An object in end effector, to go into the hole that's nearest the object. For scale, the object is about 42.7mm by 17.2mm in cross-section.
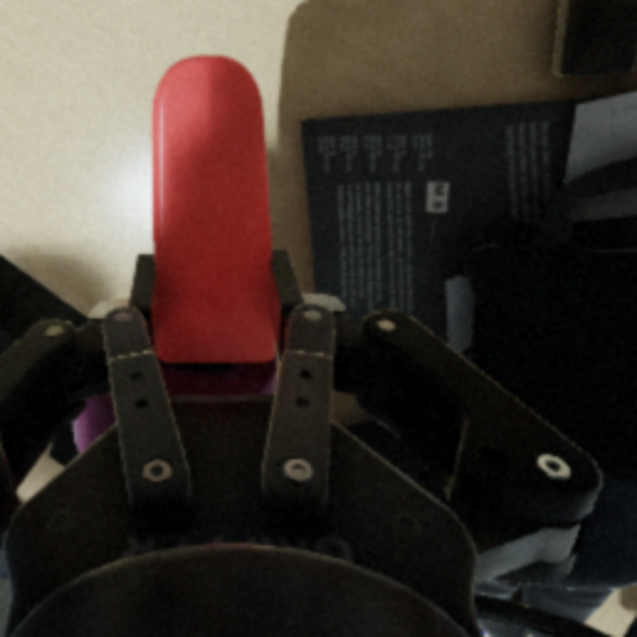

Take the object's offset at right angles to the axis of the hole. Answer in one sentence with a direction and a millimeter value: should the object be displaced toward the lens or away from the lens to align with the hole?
It should be displaced 3.4 mm away from the lens.
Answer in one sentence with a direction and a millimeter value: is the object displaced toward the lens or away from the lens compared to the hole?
It is displaced 3.4 mm toward the lens.
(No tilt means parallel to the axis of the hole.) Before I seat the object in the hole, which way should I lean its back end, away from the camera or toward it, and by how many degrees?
Away from the camera, by 4 degrees.
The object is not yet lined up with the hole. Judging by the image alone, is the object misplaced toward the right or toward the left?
Toward the right
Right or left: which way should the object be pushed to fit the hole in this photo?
It should be pushed to the left.
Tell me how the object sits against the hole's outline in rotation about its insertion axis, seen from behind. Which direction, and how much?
Counterclockwise, 13 degrees
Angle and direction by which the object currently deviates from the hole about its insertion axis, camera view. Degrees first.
13° counterclockwise
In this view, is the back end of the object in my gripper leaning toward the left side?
Yes
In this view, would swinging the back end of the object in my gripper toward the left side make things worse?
Yes
